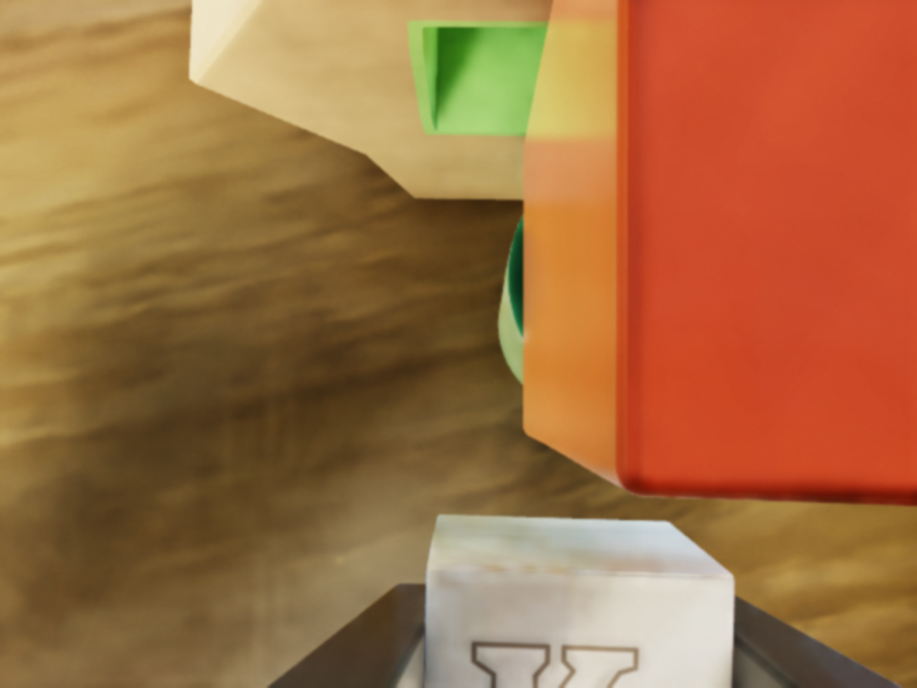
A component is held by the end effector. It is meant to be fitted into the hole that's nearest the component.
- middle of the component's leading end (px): (564, 539)
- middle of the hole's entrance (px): (573, 88)
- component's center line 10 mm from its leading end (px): (562, 628)
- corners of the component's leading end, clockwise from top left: (437, 512), (670, 520), (736, 574), (424, 564)
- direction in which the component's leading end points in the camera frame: [0.03, -1.00, 0.02]
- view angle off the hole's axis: 70 degrees

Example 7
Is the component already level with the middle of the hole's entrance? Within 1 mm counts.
no
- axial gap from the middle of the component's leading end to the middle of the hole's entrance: 49 mm
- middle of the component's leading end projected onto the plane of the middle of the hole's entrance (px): (569, 115)

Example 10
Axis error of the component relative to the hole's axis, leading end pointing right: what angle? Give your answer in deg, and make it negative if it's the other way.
1

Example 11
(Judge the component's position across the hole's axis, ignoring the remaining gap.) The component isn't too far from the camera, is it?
Yes, it is.

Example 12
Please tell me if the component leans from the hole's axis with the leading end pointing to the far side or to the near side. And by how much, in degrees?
3 degrees to the near side

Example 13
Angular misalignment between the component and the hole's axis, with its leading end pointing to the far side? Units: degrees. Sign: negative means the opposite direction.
-3

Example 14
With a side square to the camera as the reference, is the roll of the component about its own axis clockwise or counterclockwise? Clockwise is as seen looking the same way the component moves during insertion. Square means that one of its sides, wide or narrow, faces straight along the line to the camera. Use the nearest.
clockwise
